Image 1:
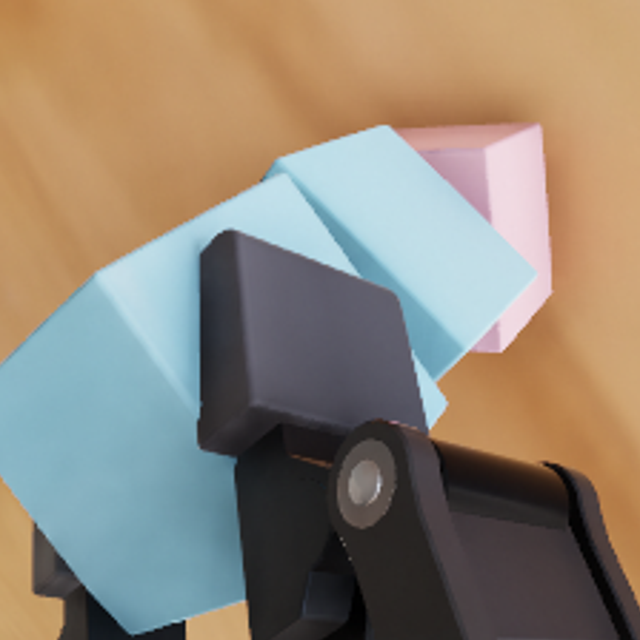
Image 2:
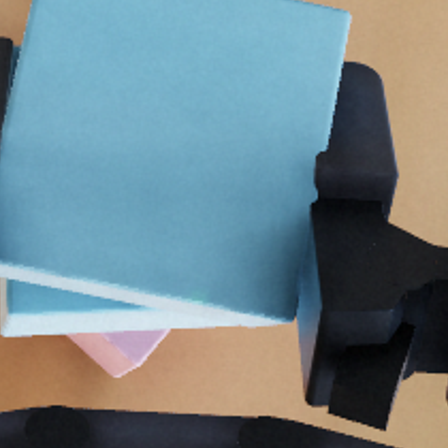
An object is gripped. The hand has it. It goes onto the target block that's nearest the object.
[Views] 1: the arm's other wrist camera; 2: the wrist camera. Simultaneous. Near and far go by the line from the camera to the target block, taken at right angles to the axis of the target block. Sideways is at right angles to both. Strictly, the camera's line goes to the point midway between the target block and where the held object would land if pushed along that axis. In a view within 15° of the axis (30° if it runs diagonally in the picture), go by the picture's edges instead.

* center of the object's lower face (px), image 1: (276, 345)
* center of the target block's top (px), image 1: (297, 335)
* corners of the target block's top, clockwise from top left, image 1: (274, 155), (470, 349), (316, 492), (157, 324)
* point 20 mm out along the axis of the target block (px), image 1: (198, 402)
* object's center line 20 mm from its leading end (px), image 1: (174, 432)
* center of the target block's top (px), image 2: (141, 173)
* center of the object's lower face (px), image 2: (147, 163)
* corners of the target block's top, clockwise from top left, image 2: (2, 43), (267, 38), (283, 305), (7, 318)
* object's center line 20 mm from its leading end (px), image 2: (160, 142)
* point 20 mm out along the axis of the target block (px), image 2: (162, 141)
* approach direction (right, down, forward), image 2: [-0.17, 0.29, 0.94]
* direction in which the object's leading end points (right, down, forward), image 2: [-0.13, 0.23, 0.96]
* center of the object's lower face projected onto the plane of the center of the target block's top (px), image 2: (142, 170)
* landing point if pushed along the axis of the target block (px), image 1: (296, 332)
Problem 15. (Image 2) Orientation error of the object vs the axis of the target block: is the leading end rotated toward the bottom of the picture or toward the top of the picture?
up
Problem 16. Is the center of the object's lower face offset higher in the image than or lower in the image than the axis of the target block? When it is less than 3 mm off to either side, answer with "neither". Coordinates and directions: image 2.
neither
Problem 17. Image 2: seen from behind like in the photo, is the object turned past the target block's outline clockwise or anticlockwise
clockwise
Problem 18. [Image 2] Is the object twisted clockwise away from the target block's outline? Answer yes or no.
Yes
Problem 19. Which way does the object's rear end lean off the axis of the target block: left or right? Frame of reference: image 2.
left
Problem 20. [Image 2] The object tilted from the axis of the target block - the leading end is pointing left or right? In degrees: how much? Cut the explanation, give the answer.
2° right
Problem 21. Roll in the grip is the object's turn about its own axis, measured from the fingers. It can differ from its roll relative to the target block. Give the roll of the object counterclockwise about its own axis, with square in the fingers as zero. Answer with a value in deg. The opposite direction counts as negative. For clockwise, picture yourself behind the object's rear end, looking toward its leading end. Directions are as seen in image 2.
-8
